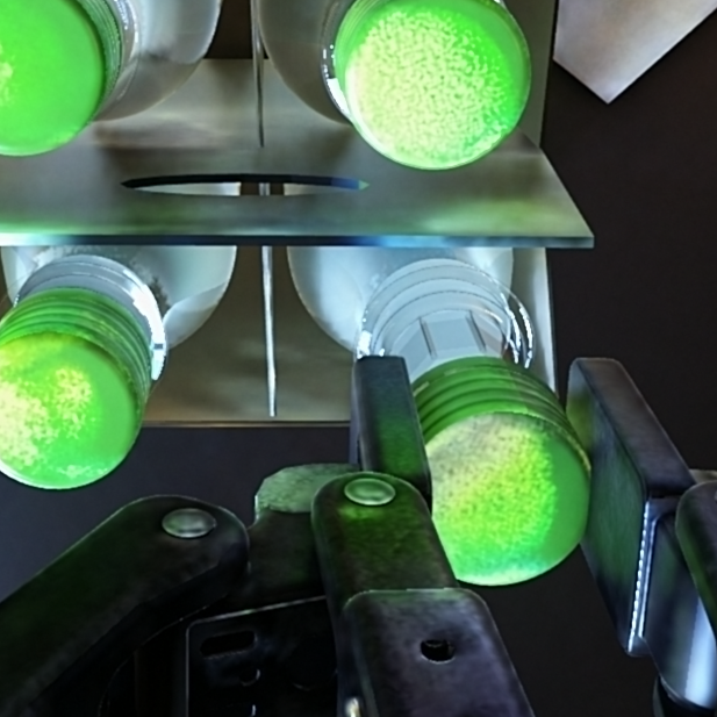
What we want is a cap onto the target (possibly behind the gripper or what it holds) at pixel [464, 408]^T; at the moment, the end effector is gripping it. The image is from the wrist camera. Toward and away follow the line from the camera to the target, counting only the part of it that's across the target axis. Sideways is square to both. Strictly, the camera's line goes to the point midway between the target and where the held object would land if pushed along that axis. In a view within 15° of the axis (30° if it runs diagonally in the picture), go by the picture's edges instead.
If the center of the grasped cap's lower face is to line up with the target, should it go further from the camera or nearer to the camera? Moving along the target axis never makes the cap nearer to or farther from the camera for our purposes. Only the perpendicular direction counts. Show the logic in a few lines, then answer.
Leading end at (475, 438), target at (464, 408)
Gap along the axis ≈ 5.6 mm
Pushed straight on, it lands at (468, 420)
Its miss has a component of 12.4 px further from the camera
Scale that way ≈ 6.21 px/mm
Offset = 12.4 / 6.21 = 2.0 mm
Final answer: nearer

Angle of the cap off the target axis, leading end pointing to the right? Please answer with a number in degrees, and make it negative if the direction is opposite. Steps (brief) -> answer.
Leading end at (475, 438)
10 mm back along its center line: (488, 473)
If it were straight, that would be at (487, 473)
The difference has a component of 0.8 px to the right
At about 7.52 px/mm, that's 0.8 / 7.52 = 0.1 mm
Its tail end leans asin(0.1 / 10) = 1° that way, so its leading end points to the left
Final answer: -1

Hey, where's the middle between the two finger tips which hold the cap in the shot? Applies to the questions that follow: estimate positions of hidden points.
(481, 420)

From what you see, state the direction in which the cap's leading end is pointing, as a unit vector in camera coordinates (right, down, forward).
[-0.01, -0.27, 0.96]

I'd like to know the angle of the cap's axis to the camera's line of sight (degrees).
29

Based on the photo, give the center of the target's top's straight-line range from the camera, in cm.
18.0 cm
